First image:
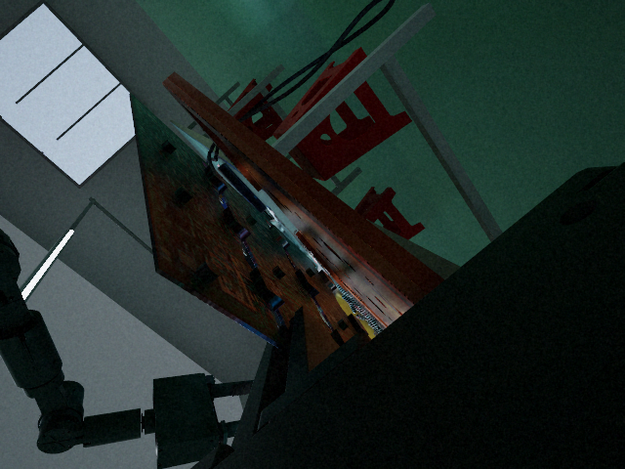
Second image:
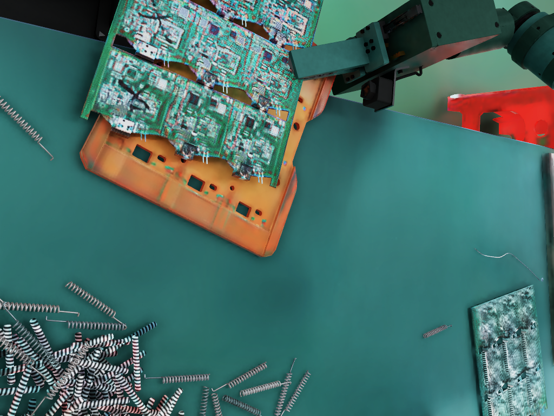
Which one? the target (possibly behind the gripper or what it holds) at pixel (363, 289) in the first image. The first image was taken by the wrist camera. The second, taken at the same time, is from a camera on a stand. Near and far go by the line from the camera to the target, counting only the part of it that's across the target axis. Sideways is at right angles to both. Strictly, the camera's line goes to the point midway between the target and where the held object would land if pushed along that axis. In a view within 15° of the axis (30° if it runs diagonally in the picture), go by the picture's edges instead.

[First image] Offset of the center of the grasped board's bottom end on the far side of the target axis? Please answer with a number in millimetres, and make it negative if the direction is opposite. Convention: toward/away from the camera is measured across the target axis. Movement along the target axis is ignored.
11

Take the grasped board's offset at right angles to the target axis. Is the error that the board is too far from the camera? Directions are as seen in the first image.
Yes

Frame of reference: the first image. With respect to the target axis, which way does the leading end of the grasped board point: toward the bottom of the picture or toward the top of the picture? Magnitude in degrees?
3° down

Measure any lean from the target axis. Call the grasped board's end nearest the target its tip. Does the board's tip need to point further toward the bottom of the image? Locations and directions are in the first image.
No

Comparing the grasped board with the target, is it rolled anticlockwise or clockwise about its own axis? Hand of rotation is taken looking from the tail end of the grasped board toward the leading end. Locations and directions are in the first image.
Anticlockwise

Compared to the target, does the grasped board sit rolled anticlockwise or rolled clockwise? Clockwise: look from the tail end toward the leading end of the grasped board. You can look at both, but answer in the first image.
Anticlockwise

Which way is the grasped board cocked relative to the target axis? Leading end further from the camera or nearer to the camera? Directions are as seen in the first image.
Nearer

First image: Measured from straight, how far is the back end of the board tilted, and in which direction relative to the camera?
8°, away from the camera

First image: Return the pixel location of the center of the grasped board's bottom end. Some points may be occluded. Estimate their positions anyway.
(297, 274)

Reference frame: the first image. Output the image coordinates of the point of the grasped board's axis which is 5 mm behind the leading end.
(290, 280)

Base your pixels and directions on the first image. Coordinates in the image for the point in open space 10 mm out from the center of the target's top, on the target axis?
(349, 303)

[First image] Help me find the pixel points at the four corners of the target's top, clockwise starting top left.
(183, 97), (460, 334), (517, 453), (339, 278)

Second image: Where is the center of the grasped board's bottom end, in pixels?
(220, 65)

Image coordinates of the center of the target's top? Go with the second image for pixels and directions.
(234, 99)

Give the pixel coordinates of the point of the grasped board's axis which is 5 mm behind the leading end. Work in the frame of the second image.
(222, 63)

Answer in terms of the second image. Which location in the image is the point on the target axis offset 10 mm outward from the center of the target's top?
(240, 96)

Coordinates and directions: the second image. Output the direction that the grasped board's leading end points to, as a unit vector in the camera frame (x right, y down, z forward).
[-0.45, 0.05, 0.89]

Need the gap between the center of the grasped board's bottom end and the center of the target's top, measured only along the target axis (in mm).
19

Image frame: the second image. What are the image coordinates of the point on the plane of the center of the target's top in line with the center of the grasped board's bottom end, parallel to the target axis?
(209, 72)

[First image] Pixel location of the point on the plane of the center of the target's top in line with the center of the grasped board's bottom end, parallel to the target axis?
(323, 249)

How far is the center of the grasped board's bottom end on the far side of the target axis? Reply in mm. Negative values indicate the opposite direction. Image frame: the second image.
-9

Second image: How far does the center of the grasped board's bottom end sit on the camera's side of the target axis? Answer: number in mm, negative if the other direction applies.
9
